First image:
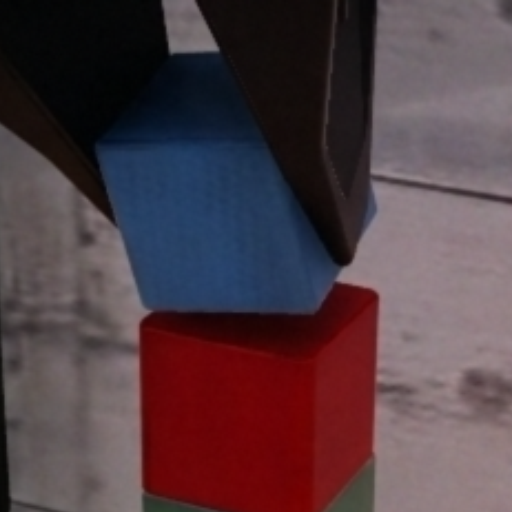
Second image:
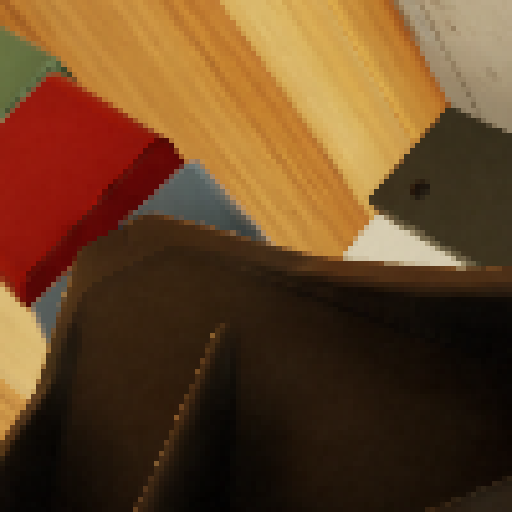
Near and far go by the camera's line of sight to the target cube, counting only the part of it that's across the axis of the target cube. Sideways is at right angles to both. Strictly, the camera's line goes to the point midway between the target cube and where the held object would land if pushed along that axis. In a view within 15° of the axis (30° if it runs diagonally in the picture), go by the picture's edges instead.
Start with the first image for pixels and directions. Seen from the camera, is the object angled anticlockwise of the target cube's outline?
Yes

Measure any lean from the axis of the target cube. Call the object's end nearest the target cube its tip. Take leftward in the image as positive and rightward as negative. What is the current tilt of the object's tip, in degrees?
-13°

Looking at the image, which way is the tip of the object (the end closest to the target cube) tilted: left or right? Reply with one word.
right

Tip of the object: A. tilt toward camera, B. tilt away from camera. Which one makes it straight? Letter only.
A

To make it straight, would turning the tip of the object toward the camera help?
Yes
